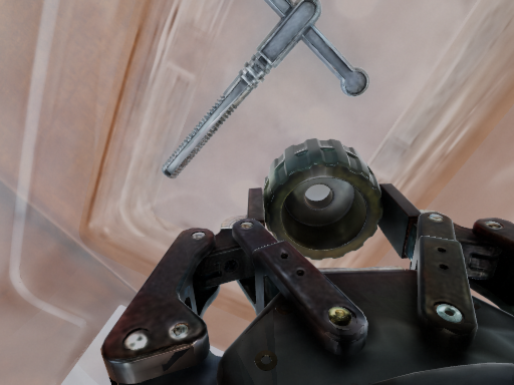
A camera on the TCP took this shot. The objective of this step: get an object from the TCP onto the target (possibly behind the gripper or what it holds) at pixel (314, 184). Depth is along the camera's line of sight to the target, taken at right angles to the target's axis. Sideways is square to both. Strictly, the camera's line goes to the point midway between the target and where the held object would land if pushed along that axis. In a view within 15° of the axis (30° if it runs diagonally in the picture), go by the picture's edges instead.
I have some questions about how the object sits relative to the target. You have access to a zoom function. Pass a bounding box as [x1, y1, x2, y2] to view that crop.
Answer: [210, 80, 390, 260]
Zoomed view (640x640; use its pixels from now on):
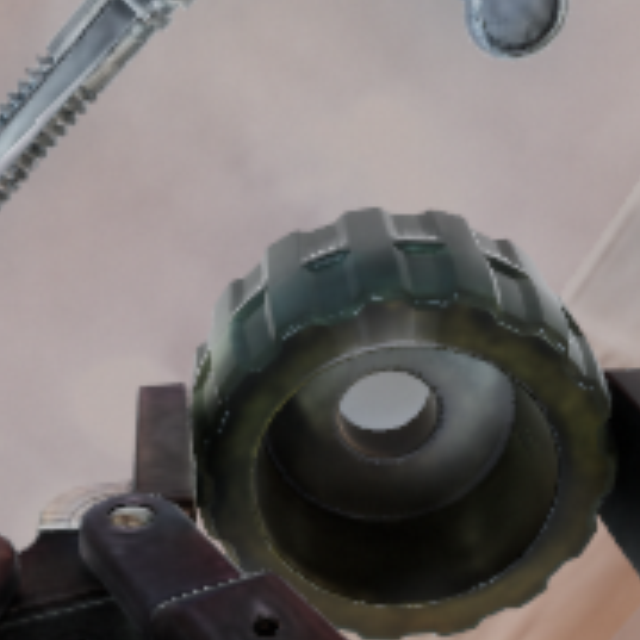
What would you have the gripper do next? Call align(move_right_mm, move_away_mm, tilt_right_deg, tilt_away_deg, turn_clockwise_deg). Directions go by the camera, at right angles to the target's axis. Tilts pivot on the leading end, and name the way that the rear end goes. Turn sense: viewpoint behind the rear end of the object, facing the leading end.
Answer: align(-0.3, 0.1, 2, -5, 0)
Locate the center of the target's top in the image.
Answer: (374, 372)
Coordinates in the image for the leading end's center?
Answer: (380, 386)
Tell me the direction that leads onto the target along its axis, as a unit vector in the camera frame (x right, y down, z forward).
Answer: [0.05, -0.38, 0.92]
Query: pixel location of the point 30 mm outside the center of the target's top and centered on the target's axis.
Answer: (399, 448)
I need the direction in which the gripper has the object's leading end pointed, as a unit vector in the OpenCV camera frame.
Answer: [0.06, -0.47, 0.88]
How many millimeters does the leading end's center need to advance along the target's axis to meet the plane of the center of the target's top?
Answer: 6.6 mm
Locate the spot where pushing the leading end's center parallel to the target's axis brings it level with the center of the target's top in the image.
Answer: (376, 371)
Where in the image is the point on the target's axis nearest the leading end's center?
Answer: (379, 387)
